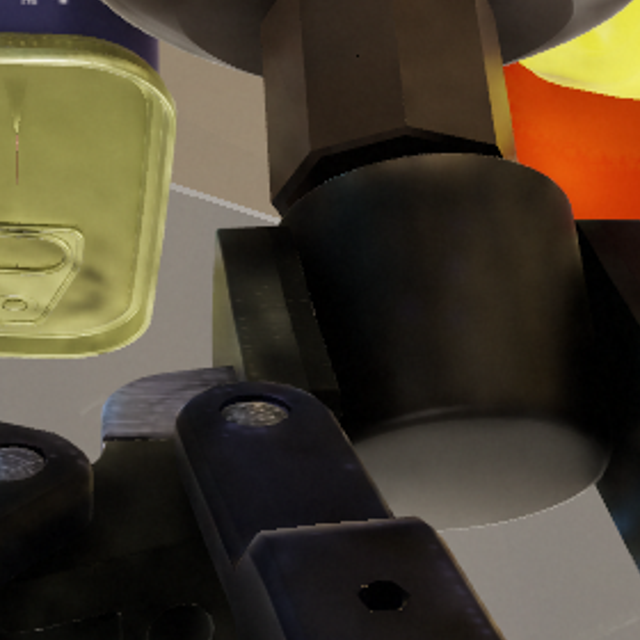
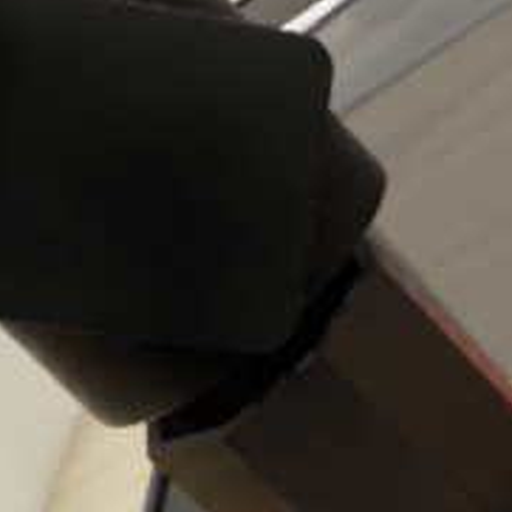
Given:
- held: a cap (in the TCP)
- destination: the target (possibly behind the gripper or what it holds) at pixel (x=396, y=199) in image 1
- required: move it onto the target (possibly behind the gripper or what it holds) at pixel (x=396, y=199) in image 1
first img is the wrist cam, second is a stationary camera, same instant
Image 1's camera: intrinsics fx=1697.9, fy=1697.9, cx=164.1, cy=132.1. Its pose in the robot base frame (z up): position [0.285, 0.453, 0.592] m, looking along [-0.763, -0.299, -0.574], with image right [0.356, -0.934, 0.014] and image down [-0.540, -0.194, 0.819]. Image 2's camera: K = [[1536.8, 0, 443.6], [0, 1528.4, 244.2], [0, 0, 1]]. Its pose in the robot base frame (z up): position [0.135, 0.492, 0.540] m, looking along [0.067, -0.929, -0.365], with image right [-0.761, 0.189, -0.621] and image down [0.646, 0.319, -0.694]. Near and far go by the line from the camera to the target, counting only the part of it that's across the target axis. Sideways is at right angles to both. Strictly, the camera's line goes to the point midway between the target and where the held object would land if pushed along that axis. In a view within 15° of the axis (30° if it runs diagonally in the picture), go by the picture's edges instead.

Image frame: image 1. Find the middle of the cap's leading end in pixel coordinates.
(420, 232)
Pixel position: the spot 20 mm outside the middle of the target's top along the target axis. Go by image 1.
(416, 378)
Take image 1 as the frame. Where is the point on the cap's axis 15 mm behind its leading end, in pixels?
(438, 367)
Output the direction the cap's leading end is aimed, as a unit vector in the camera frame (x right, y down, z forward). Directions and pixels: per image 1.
[-0.03, -0.84, 0.55]
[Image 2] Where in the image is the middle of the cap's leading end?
(241, 291)
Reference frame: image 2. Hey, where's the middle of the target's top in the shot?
(256, 335)
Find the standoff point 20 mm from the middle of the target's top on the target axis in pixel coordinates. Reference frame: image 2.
(78, 156)
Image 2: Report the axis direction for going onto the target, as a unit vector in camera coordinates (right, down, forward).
[0.62, 0.69, 0.37]
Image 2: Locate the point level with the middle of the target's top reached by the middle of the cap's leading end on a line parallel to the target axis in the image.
(263, 313)
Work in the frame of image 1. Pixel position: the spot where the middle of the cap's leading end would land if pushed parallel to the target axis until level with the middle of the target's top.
(418, 210)
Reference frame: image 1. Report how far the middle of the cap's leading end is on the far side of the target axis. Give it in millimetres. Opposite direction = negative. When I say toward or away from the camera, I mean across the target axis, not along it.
2
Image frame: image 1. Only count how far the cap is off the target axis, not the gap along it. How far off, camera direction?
2 mm too far from the camera.
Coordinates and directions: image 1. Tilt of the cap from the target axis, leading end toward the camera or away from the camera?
Toward
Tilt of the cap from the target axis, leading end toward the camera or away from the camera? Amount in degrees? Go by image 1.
Toward, 2°
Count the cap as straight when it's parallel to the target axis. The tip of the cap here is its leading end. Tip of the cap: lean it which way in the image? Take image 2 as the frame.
Right
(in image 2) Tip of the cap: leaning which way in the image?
Left
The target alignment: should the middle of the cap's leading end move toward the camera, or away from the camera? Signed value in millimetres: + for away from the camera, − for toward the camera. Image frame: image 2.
-3
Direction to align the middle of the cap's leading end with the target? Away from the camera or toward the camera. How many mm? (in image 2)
Toward, 3 mm
